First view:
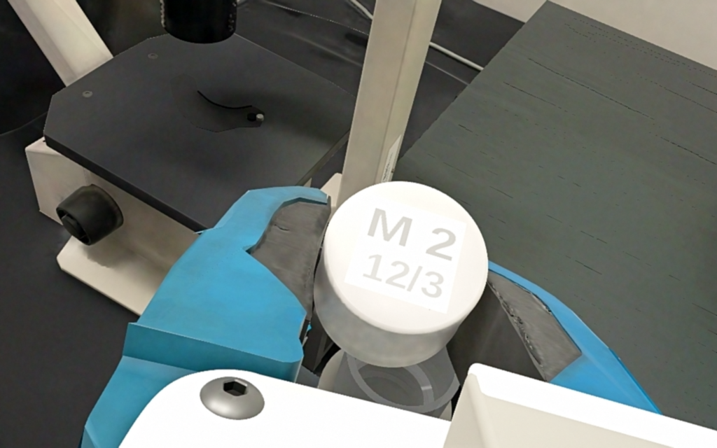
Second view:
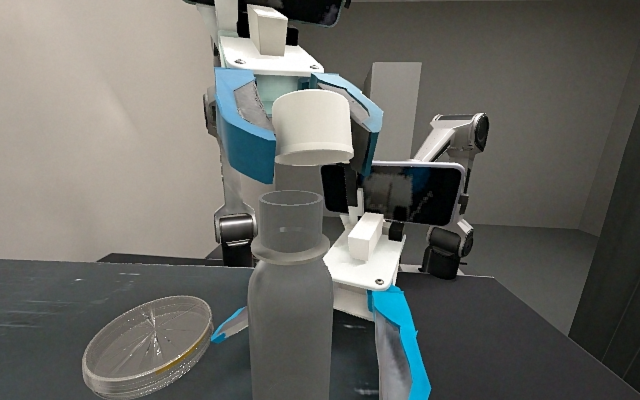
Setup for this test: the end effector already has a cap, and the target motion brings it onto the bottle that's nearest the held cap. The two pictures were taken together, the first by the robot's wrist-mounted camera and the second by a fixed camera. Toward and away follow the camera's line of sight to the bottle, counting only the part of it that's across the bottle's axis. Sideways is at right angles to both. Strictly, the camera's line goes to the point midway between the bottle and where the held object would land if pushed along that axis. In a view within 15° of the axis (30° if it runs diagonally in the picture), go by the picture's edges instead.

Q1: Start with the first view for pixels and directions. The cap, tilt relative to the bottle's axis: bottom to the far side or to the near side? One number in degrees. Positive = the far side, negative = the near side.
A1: +16
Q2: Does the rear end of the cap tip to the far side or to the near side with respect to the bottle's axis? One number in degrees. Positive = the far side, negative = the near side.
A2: -16
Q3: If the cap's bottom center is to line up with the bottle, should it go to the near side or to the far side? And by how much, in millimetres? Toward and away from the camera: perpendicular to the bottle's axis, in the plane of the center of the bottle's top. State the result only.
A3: 3.2 mm to the near side
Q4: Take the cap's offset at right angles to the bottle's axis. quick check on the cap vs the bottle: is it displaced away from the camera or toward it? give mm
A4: away from the camera, 3.2 mm
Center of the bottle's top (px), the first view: (405, 356)
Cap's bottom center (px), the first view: (388, 291)
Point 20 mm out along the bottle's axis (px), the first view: (423, 319)
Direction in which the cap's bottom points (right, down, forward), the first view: [-0.12, 0.45, 0.89]
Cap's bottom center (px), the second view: (313, 158)
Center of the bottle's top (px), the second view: (291, 196)
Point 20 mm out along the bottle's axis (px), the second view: (291, 159)
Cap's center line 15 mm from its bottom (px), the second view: (311, 130)
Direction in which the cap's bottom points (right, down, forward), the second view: [0.05, 1.00, -0.01]
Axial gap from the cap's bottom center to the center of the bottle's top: 20.9 mm
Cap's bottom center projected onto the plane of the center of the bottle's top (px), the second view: (312, 198)
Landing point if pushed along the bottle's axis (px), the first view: (373, 332)
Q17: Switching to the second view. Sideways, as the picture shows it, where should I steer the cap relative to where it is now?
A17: Further left
